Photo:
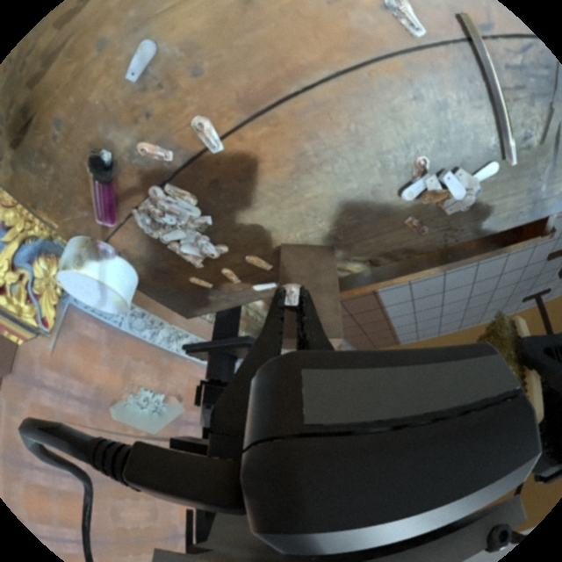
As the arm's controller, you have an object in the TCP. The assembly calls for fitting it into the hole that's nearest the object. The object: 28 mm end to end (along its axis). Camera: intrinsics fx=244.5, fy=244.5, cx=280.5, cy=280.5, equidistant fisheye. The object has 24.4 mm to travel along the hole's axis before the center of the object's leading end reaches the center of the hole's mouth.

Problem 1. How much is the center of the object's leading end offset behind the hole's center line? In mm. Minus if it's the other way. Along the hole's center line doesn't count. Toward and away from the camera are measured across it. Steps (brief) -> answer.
Leading end at (290,304), hole at (293,308)
Gap along the axis ≈ 24.4 mm
Pushed straight in, it lands at (289,320)
Its miss has a component of 11.8 px toward the viewer
Scale that way ≈ 1.26 px/mm
Offset = 11.8 / 1.26 = 9.4 mm
=> -9.4

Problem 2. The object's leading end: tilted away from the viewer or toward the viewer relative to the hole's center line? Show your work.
If it were straight, the object would be seen about 27° from end-on
It's seen about 22° from end-on
Its back end leans 27 - 22 = 5° toward the viewer, so its leading end points away from the viewer
=> Away

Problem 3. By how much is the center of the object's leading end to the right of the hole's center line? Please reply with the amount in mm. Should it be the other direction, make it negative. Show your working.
Leading end at (290,304), hole at (293,308)
Gap along the axis ≈ 24.4 mm
Pushed straight in, it lands at (289,320)
Its miss has a component of 3.3 px to the left
Scale that way ≈ 1.39 px/mm
Offset = 3.3 / 1.39 = 2.4 mm
=> -2.4
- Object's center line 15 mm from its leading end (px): (291,294)
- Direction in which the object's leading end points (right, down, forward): [0.00, 0.46, 0.89]
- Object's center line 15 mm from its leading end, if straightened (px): (291,292)
